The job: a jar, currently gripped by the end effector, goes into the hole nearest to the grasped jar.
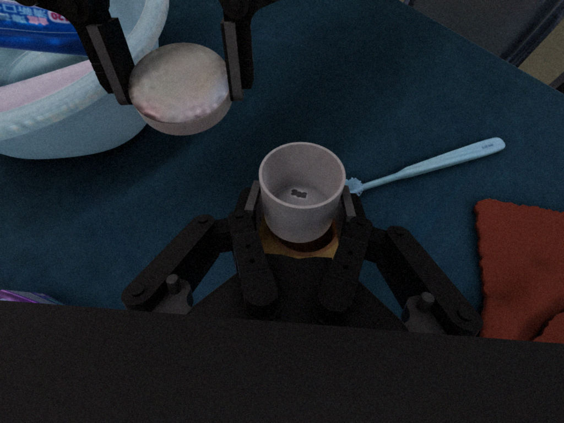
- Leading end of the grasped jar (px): (298, 213)
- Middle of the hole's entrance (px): (304, 218)
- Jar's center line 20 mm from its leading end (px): (299, 197)
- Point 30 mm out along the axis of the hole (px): (308, 202)
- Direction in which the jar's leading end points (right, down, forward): [0.00, 0.54, 0.84]
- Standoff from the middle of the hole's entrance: 8 mm
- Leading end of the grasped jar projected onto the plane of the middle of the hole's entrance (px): (297, 217)
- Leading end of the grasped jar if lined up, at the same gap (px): (305, 214)
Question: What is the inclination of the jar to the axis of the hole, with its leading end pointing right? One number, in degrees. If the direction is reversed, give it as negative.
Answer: +3
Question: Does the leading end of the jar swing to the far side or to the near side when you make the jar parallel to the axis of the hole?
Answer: Far side
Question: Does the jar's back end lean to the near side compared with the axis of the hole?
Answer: No
